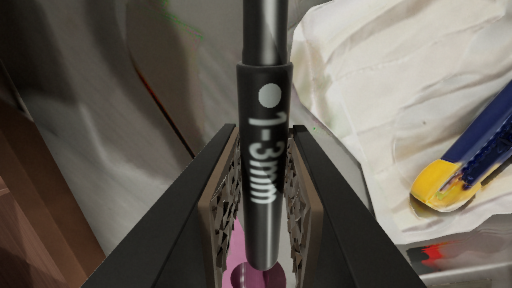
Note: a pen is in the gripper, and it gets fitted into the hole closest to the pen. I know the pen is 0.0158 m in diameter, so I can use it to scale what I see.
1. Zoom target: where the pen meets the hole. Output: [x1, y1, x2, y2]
[160, 78, 370, 288]
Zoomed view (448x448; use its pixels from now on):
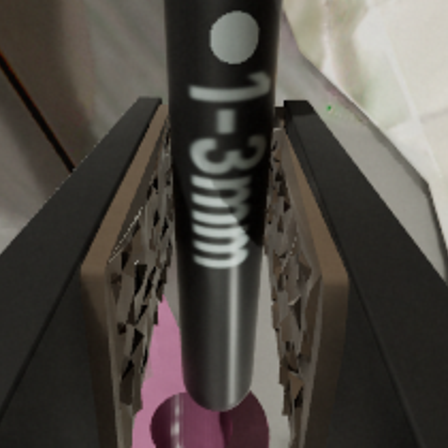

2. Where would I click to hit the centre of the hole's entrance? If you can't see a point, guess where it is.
(191, 424)

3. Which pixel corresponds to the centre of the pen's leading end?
(217, 379)

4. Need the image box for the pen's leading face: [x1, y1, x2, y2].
[183, 349, 251, 414]

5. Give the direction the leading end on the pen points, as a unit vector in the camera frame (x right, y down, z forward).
[0.00, 0.87, 0.50]

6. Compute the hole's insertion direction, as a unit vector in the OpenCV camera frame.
[-0.01, 0.96, 0.27]

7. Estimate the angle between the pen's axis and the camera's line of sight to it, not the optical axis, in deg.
32

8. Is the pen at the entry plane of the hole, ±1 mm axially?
No

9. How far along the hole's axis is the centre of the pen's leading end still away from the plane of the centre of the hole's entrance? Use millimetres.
12.6 mm

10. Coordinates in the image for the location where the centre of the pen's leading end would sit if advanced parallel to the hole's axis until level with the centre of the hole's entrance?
(216, 423)

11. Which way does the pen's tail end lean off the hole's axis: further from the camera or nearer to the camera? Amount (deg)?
14° nearer

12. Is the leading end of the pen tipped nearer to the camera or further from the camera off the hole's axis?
Further

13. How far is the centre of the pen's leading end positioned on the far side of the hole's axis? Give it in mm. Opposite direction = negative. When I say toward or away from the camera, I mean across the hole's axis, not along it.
0.3
